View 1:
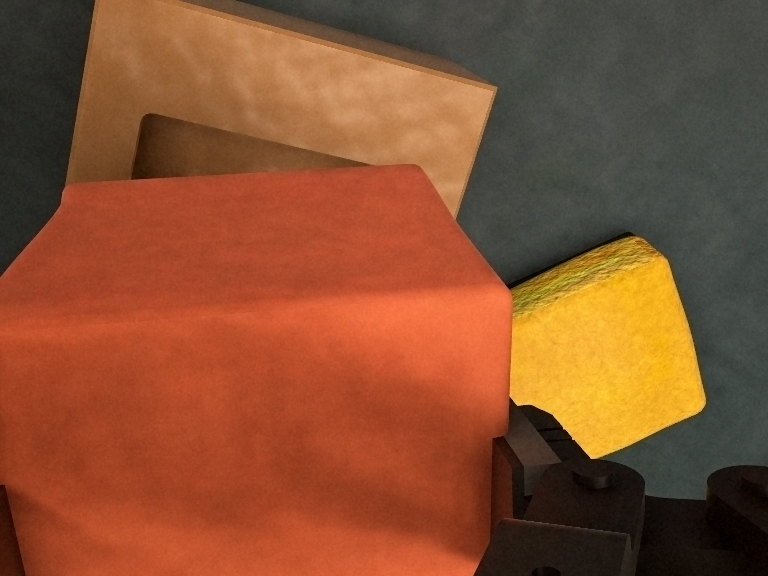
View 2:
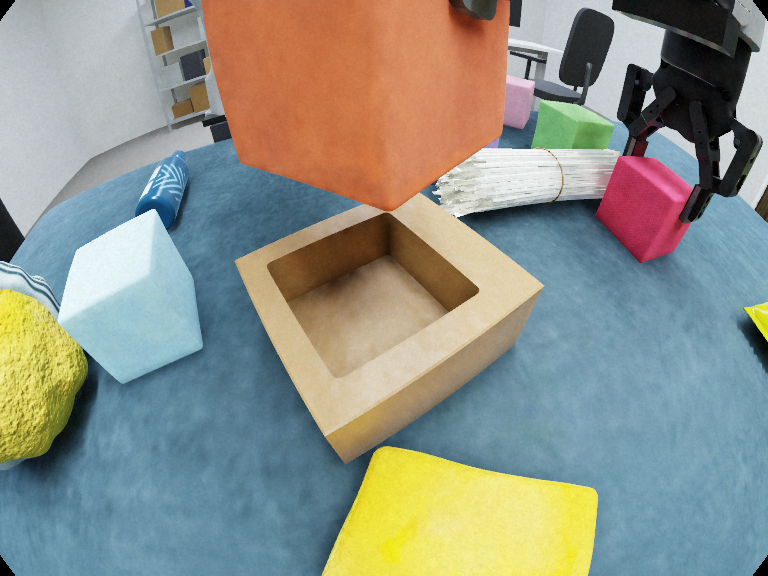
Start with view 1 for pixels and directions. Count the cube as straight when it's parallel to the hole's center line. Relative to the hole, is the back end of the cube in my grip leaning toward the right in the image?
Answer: No
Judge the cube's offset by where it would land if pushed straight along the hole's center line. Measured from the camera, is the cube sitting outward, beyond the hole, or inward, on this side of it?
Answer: Inward
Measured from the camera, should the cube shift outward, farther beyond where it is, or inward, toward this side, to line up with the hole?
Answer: Outward
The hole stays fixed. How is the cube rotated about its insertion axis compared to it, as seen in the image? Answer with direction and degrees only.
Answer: counterclockwise 17.3 degrees
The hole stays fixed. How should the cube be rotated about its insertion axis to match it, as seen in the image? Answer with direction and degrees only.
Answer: clockwise 17.3 degrees
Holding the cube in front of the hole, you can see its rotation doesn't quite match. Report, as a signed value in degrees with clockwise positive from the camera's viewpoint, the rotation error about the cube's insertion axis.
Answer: -17.3 degrees
